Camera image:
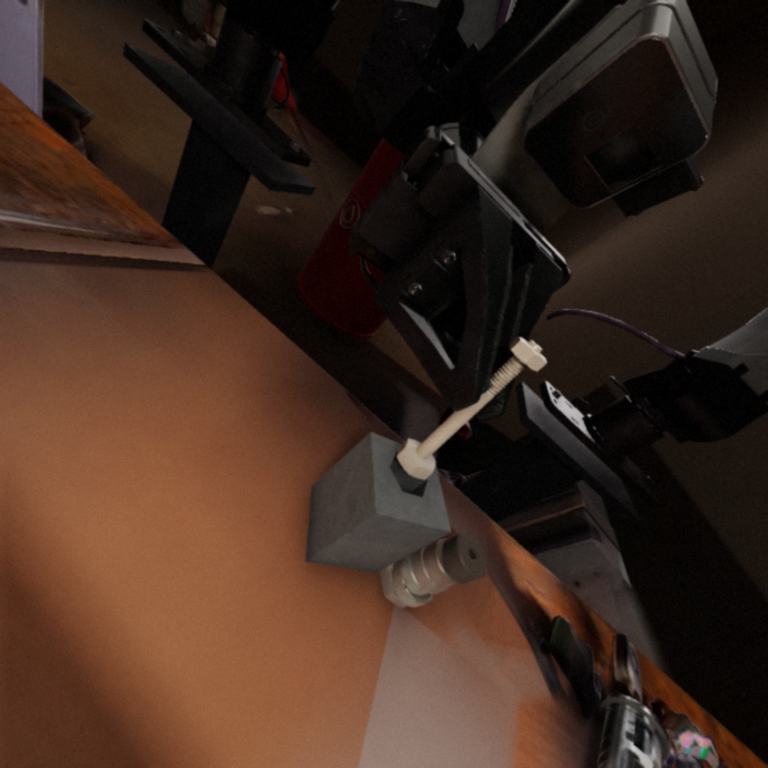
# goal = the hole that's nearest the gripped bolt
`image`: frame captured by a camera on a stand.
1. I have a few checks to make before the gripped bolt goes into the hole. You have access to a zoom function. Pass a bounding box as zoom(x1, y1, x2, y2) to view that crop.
zoom(340, 360, 560, 580)
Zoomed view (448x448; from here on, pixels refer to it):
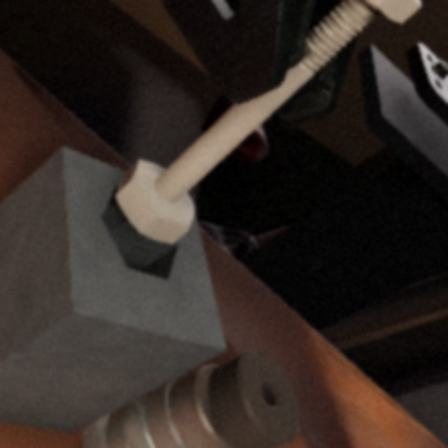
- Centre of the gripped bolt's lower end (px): (145, 210)
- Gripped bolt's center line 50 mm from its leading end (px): (329, 36)
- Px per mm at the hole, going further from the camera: 3.0
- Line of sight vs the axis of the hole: 52°
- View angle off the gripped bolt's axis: 59°
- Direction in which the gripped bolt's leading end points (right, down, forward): [-0.59, 0.69, 0.42]
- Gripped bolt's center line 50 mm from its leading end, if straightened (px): (344, 60)
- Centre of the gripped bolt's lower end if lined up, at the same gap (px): (152, 222)
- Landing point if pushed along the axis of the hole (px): (134, 219)
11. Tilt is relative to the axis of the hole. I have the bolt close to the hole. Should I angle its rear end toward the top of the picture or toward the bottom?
Bottom
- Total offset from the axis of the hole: 2.9 mm
